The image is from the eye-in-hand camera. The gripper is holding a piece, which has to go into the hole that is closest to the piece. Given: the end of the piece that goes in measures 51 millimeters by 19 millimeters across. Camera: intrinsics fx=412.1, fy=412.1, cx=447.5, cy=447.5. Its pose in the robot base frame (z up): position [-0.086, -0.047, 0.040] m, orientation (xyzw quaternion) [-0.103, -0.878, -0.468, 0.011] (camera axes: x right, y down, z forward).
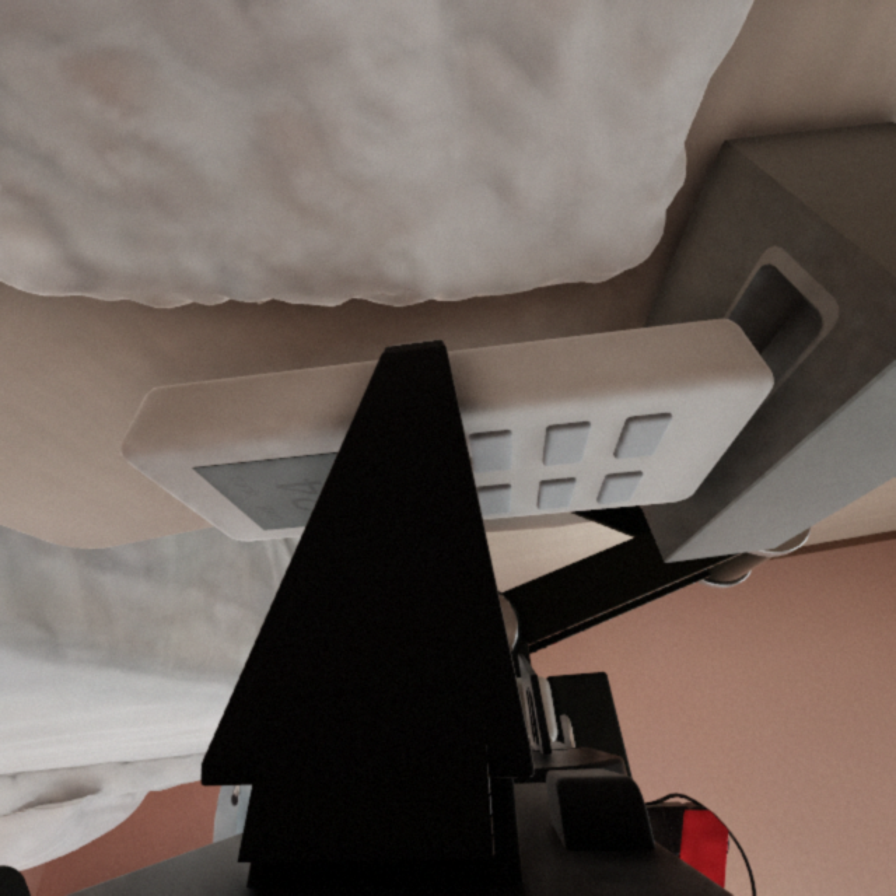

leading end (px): (714, 421)
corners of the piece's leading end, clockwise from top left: (741, 318), (786, 380), (694, 499), (670, 446)
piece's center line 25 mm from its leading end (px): (610, 432)
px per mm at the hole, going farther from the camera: 2.9
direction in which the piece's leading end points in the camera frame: [0.99, -0.10, -0.07]
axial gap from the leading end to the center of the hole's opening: 3.9 mm
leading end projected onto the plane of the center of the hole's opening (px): (730, 419)
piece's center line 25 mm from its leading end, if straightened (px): (614, 433)
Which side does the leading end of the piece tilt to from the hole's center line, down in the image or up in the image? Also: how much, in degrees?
1.0° down
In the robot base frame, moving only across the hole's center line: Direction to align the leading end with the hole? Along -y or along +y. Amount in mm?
5.2 mm -y
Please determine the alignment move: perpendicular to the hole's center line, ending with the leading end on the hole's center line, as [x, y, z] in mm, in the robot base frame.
[-0.6, -5.2, -7.6]
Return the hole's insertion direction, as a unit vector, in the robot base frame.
[-0.99, 0.12, 0.00]
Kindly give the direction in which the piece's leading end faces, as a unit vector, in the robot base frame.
[-1.00, 0.06, 0.07]
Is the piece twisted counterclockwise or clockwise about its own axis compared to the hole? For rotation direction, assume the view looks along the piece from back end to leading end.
counterclockwise
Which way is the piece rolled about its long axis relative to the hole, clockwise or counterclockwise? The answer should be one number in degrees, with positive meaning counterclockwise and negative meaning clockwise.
1.5
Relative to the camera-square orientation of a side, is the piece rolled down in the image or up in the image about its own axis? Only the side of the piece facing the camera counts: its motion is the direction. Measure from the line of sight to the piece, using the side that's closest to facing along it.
up
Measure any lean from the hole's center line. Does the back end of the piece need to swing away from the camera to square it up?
No
